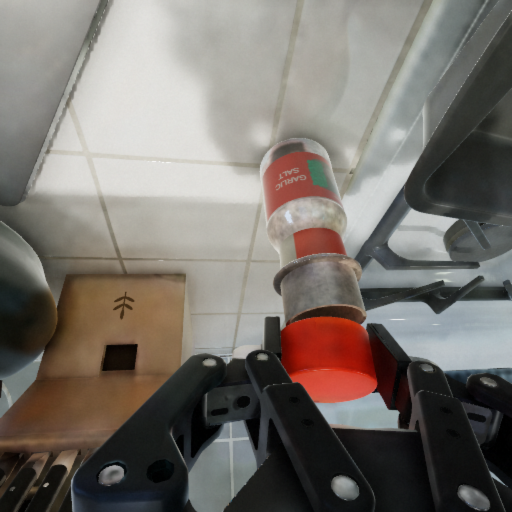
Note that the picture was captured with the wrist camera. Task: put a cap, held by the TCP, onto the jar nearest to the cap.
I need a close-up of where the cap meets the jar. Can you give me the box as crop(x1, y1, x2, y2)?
crop(200, 280, 370, 450)
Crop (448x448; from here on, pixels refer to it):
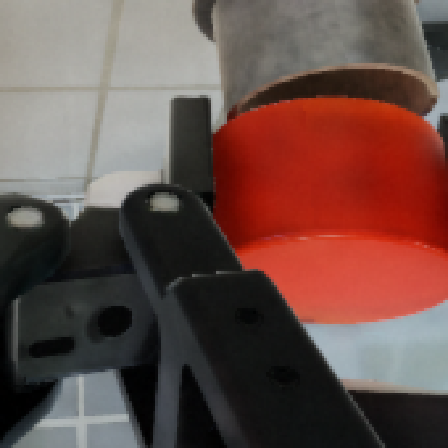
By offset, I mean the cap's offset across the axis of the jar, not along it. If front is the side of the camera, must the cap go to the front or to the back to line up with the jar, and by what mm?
To the front, 7.5 mm.
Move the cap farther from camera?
No
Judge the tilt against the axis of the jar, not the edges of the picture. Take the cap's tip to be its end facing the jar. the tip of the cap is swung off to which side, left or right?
right
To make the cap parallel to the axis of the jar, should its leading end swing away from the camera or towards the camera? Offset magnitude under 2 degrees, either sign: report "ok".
towards
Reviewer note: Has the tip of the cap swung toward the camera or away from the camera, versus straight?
The tip has swung 6° away from the camera.
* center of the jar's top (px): (331, 112)
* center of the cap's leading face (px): (321, 154)
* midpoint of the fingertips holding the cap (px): (316, 147)
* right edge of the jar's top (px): (440, 94)
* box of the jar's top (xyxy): [225, 63, 438, 152]
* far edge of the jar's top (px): (337, 149)
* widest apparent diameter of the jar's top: 216 px
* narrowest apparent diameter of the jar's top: 83 px
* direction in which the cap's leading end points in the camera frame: [0.04, -0.77, 0.64]
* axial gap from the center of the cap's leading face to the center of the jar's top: 4.7 mm
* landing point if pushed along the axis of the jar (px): (317, 130)
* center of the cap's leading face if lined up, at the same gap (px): (336, 137)
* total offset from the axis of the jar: 8.1 mm
